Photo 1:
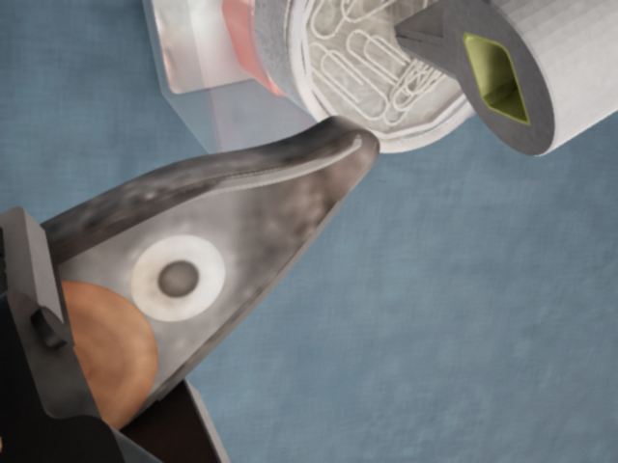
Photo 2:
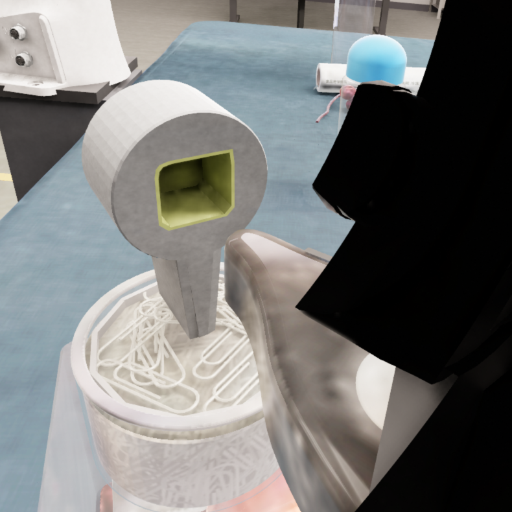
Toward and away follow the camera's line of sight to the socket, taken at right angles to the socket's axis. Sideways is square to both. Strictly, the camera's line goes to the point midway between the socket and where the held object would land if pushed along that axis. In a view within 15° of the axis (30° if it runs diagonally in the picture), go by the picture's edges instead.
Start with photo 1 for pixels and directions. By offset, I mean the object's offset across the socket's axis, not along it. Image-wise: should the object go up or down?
Down
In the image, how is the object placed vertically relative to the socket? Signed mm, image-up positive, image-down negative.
+4.1 mm
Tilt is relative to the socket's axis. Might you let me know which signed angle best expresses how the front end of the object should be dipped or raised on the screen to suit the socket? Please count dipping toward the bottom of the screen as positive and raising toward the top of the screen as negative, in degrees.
+5°
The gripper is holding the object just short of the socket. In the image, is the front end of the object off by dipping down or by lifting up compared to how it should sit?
up
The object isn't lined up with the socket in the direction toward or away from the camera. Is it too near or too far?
Too near
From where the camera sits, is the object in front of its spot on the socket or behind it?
in front
